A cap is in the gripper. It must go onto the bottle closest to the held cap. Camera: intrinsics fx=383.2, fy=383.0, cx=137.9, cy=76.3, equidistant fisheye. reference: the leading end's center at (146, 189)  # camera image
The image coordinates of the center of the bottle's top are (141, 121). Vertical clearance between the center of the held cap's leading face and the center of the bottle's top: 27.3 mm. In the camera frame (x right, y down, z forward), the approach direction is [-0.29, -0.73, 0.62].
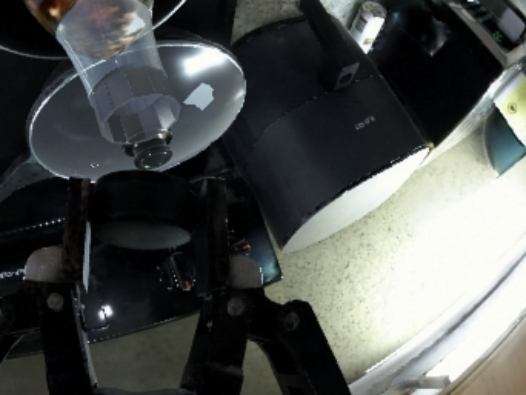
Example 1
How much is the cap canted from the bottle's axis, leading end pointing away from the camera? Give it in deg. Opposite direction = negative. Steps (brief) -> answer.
Leading end at (146, 189)
10 mm back along its center line: (145, 213)
If it were straight, that would be at (154, 212)
The difference has a component of 0.7 px nearer to the camera
At about 0.85 px/mm, that's 0.7 / 0.85 = 0.8 mm
Its rear end leans asin(0.8 / 10) = 5° that way, so its leading end points further from the camera
So: +5

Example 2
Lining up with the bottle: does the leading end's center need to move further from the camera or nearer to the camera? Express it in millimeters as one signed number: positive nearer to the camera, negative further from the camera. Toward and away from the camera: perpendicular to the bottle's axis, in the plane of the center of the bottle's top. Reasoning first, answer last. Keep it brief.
Leading end at (146, 189), bottle at (141, 121)
Gap along the axis ≈ 27.3 mm
Pushed straight on, it lands at (126, 132)
Its miss has a component of 6.0 px further from the camera
Scale that way ≈ 1.26 px/mm
Offset = 6.0 / 1.26 = 4.8 mm
So: +4.8

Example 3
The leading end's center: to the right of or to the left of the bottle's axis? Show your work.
Leading end at (146, 189), bottle at (141, 121)
Gap along the axis ≈ 27.3 mm
Pushed straight on, it lands at (126, 132)
Its miss has a component of 17.8 px to the left
Scale that way ≈ 2.41 px/mm
Offset = 17.8 / 2.41 = 7.4 mm
So: Left
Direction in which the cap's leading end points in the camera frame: [0.05, -0.75, 0.66]
